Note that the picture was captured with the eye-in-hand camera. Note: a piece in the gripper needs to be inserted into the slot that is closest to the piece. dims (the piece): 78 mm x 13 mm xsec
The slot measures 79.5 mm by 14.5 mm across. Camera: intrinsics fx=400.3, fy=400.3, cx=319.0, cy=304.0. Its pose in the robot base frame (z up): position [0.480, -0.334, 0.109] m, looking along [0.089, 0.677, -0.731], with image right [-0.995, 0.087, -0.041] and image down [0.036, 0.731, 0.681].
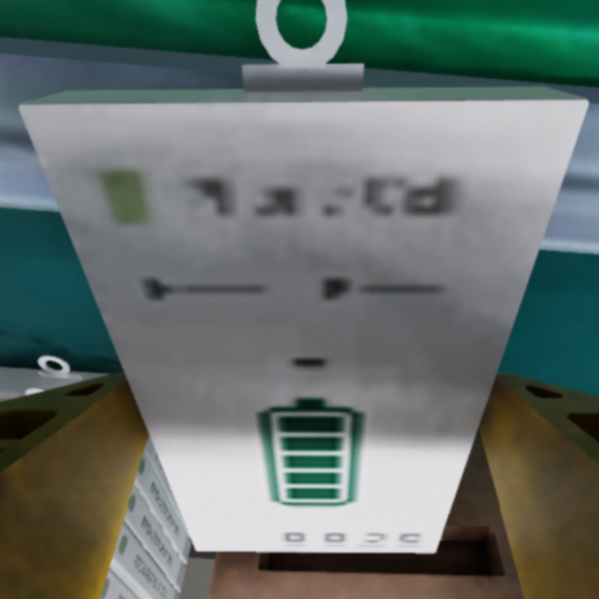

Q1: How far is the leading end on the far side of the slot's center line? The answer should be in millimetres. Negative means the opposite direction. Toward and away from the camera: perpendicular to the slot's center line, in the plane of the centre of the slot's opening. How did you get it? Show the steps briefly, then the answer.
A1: Leading end at [315, 532], slot at [376, 548]
Gap along the axis ≈ 5.6 mm
Pushed straight in, it lands at [317, 537]
Its miss has a component of 18.0 px to the far side
Scale that way ≈ 3.27 px/mm
Offset = 18.0 / 3.27 = 5.5 mm
Final answer: 5.5

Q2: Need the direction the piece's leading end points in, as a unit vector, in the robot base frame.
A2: [0.07, 0.99, 0.14]

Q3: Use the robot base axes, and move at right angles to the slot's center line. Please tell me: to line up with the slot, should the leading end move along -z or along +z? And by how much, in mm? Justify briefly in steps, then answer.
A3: Move right ≈ 19.8 mm, along [-0.99, 0.00, -0.13]
Move to the far side ≈ -5.5 mm, along [0.13, 0.00, -0.99]
z: 19.8 × -0.13 + -5.5 × -0.99 = 2.9 mm
Final answer: 2.9 mm +z

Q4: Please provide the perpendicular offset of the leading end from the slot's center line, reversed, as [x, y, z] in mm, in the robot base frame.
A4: [-20.4, 0.0, 2.9]

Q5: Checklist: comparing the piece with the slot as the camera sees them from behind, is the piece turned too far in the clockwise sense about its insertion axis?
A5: No

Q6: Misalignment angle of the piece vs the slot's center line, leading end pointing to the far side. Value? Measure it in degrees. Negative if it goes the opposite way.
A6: -7

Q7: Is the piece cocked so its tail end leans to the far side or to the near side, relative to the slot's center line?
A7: far side

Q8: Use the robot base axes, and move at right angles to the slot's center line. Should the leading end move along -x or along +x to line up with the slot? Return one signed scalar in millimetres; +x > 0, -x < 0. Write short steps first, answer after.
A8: Move right ≈ 19.8 mm, along [-0.99, 0.00, -0.13]
Move to the far side ≈ -5.5 mm, along [0.13, 0.00, -0.99]
x: 19.8 × -0.99 + -5.5 × 0.13 = -20.3 mm
Final answer: -20.3

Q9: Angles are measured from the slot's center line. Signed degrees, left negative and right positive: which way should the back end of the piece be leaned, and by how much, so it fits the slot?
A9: -5°

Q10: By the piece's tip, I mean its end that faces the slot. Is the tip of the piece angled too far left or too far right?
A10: Too far left

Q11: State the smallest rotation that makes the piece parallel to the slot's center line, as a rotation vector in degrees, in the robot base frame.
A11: [-8, 0, 4]
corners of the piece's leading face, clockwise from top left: [205, 512], [427, 513], [436, 554], [195, 552]
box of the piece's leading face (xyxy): [195, 512, 436, 554]
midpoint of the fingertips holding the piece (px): [311, 389]
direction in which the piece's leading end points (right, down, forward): [0.01, 0.82, 0.57]
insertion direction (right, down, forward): [0.09, 0.73, 0.68]
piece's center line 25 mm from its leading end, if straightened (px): [307, 502]
